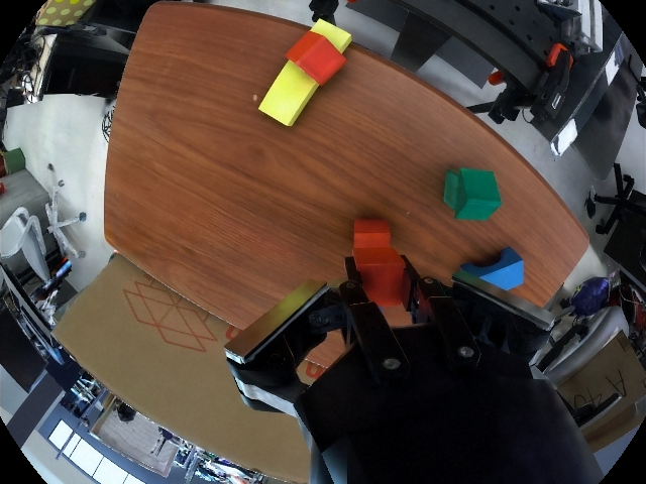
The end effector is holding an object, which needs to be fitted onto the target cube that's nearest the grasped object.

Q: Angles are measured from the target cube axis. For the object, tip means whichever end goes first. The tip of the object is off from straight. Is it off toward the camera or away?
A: away

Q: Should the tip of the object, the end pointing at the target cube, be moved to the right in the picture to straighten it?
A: Yes
